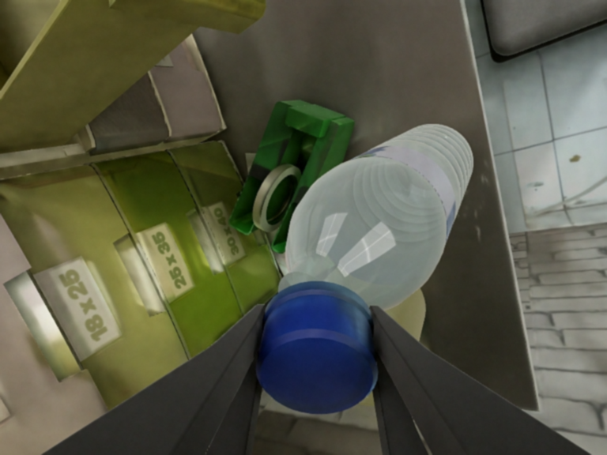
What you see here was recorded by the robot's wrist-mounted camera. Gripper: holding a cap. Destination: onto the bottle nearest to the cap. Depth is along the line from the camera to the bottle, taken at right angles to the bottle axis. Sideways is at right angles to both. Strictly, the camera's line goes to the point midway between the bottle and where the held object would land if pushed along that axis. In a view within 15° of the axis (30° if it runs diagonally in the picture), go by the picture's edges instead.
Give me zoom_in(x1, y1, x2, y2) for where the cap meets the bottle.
zoom_in(220, 200, 470, 450)
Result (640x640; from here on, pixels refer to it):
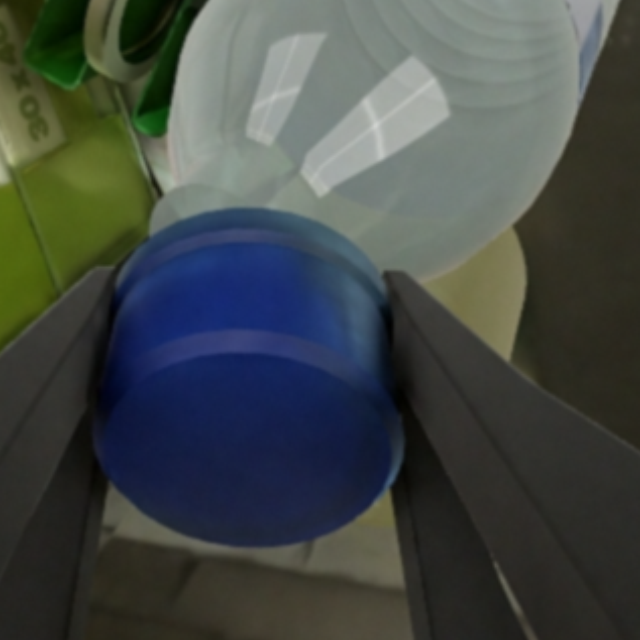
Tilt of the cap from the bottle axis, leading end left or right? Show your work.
Leading end at [250, 320]
20 mm back along its center line: [246, 457]
If it were straight, that would be at [166, 428]
The difference has a component of 79.1 px right
At about 9.69 px/mm, that's 79.1 / 9.69 = 8.2 mm
Its tail end leans asin(8.2 / 20) = 24° that way, so its leading end points left
So: Left
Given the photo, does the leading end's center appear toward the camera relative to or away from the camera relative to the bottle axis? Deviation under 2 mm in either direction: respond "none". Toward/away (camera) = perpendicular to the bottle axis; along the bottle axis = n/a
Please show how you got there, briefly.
Leading end at [250, 320], bottle at [216, 255]
Gap along the axis ≈ 24.0 mm
Pushed straight on, it lands at [322, 227]
Its miss has a component of 91.8 px toward the camera
Scale that way ≈ 4.82 px/mm
Offset = 91.8 / 4.82 = 19.0 mm
So: Toward
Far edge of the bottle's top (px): [181, 298]
